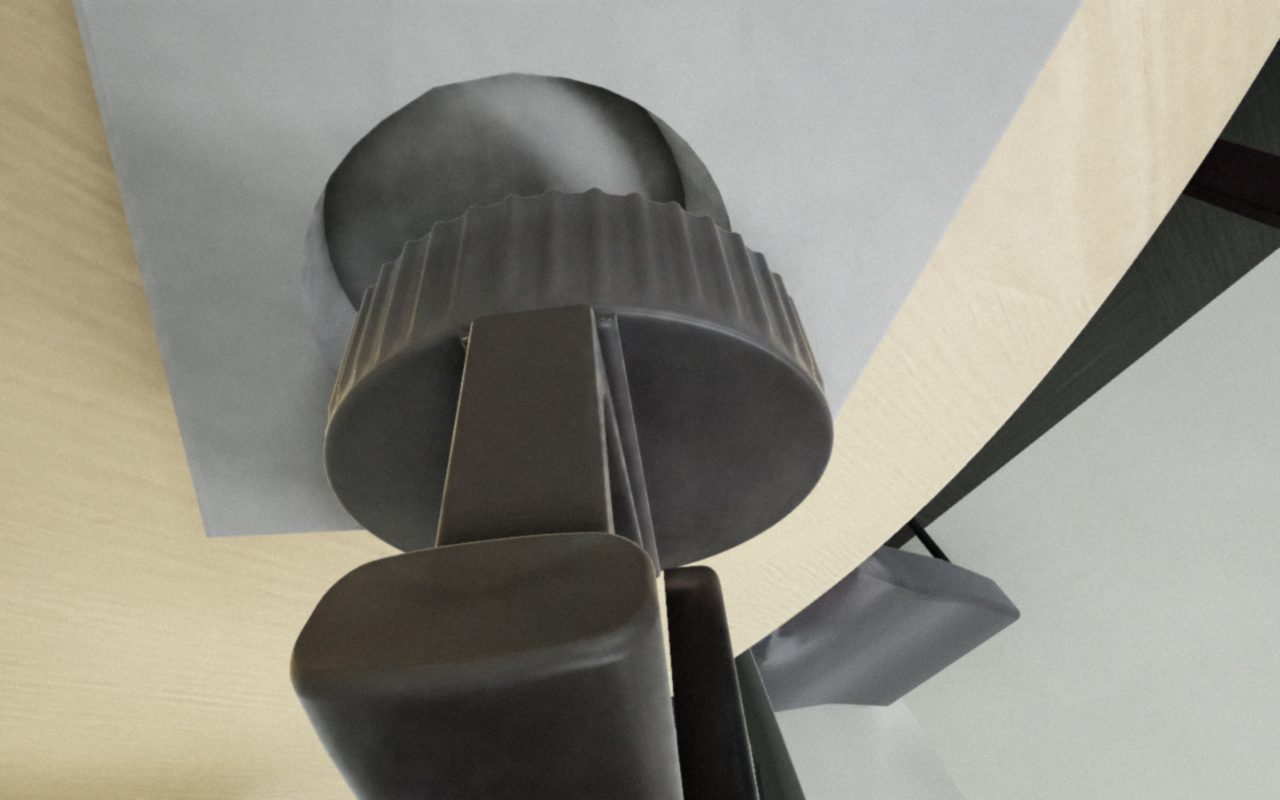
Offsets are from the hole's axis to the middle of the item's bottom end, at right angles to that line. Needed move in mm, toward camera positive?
7.0 mm
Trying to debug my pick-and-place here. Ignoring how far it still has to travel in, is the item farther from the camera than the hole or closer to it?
Farther
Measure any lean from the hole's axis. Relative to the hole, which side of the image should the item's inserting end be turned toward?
Left
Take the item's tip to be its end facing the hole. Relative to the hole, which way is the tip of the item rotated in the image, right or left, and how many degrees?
Right, 12.5 degrees
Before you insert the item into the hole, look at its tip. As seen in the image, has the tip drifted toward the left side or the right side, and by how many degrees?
The right side, 12.5 degrees
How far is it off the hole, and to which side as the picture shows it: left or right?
3.3 mm to the right
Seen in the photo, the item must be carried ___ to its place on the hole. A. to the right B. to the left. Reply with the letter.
B
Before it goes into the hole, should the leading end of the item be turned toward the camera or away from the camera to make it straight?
away
